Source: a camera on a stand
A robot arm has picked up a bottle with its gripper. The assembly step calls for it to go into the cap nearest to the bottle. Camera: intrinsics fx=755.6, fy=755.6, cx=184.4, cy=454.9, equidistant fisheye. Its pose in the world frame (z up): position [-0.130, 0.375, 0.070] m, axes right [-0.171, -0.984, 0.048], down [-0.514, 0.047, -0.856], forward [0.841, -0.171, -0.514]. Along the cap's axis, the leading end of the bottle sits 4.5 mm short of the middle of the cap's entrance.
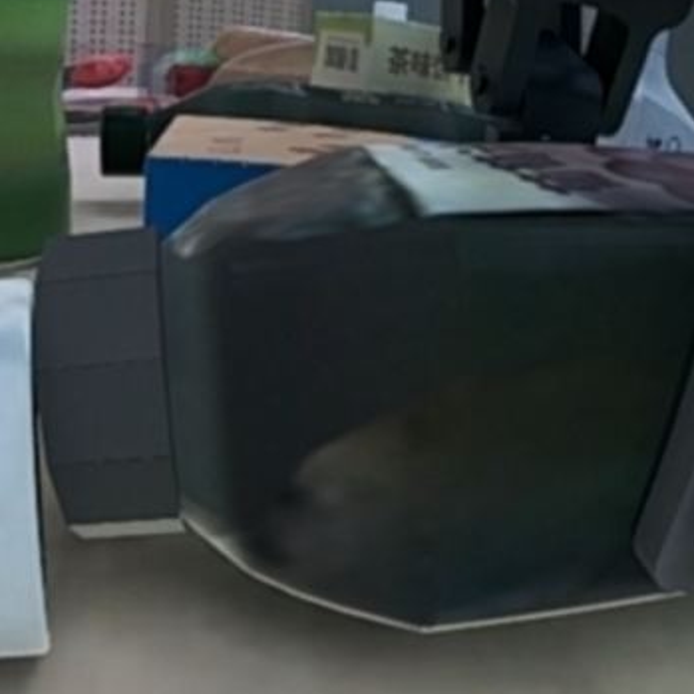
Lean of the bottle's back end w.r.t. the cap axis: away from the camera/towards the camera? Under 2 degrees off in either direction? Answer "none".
Towards
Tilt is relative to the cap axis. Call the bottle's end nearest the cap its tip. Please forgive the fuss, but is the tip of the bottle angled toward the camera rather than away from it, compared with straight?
No
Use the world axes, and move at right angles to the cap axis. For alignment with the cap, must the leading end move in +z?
No
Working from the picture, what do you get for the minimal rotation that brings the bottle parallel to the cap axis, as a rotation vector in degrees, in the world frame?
[9, 0, 10]
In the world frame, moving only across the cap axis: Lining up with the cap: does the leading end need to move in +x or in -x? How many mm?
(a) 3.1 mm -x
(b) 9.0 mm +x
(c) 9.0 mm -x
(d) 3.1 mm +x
c
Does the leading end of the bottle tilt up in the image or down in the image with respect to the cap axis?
Down
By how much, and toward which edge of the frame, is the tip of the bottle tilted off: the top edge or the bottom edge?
3° toward the bottom edge
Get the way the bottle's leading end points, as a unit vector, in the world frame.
[0.17, 0.97, -0.15]
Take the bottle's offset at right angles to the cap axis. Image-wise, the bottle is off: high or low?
High
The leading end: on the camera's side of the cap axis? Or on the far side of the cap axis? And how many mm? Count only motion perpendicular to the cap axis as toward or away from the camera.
Unclear from this view: somewhere between 3.0 mm to the far side and 19.0 mm to the far side. I'd look again from closer, or from another side.
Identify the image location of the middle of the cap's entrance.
[36, 466]
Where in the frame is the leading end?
[70, 385]
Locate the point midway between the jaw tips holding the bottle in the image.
[602, 414]
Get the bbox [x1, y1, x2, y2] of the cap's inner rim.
[27, 296, 47, 634]
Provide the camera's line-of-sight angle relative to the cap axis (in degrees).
89 degrees
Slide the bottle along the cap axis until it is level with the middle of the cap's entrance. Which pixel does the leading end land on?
[34, 387]
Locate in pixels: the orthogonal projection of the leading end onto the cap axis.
[75, 464]
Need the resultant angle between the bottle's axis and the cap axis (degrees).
13 degrees
